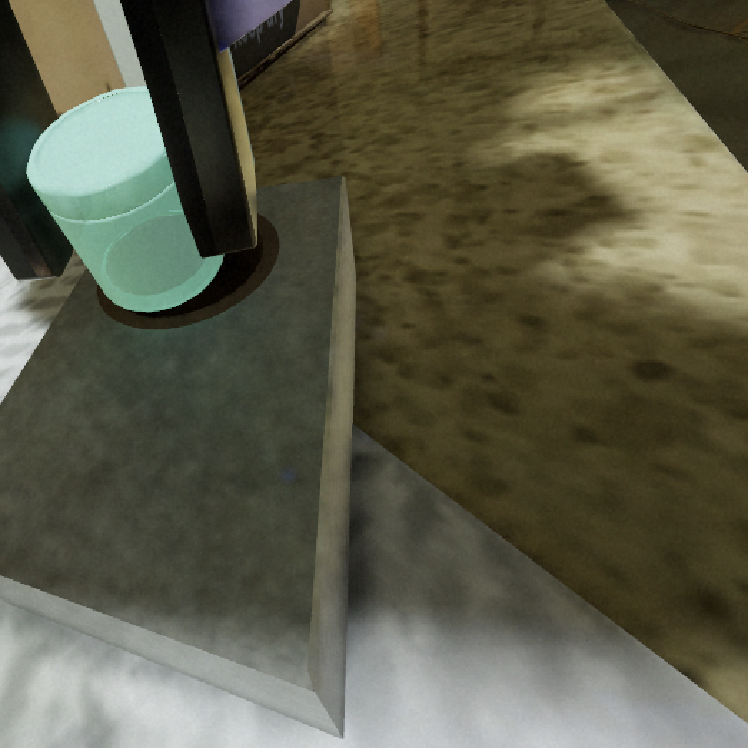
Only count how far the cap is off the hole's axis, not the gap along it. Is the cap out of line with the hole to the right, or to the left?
left

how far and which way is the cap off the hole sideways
4 mm left

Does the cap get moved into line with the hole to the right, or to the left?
right

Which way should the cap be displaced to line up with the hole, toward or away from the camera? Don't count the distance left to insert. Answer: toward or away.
away

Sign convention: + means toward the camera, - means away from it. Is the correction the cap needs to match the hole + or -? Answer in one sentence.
The correction is -.

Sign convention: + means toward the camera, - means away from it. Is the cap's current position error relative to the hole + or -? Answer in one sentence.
The error is +.

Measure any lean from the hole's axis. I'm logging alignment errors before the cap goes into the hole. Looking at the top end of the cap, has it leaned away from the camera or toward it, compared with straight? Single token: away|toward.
toward
